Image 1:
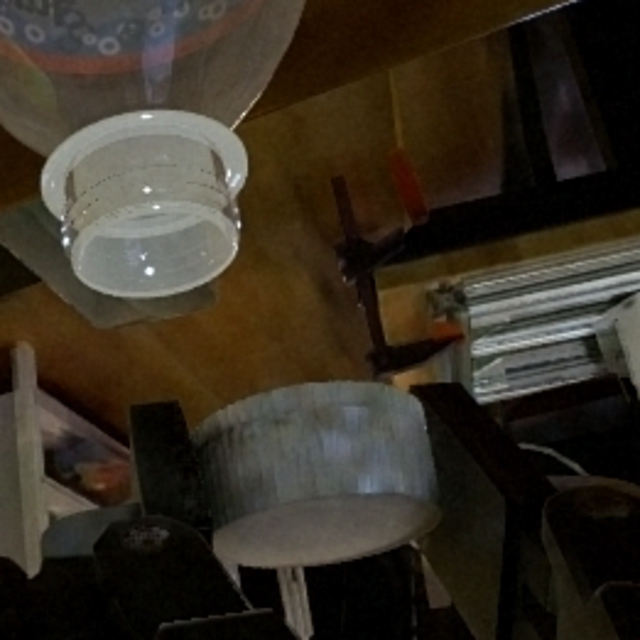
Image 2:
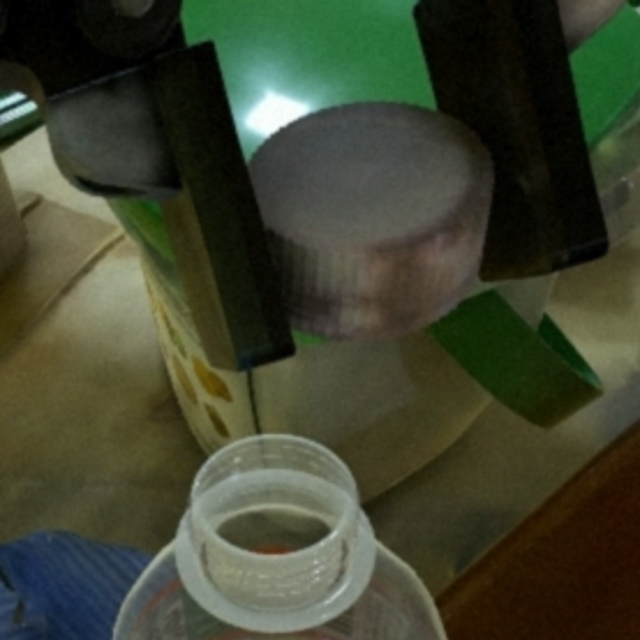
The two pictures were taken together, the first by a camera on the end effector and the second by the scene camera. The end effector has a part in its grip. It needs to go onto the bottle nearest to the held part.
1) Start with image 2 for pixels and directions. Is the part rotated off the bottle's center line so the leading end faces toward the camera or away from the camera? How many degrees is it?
1° away
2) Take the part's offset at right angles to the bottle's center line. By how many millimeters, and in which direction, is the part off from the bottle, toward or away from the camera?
14.7 mm away from the camera
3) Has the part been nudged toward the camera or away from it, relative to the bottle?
Away from it
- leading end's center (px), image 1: [303, 428]
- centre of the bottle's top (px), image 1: [154, 256]
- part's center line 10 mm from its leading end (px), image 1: [316, 500]
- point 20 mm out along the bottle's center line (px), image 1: [170, 375]
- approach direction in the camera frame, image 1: [-0.08, -0.89, 0.44]
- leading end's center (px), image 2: [356, 261]
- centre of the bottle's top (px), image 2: [272, 495]
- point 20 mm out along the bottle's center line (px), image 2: [271, 411]
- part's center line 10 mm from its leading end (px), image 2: [362, 201]
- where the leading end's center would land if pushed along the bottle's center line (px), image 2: [344, 423]
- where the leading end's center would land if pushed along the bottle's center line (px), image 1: [264, 212]
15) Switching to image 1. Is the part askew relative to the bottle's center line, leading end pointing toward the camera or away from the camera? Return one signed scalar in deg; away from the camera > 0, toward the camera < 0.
-1
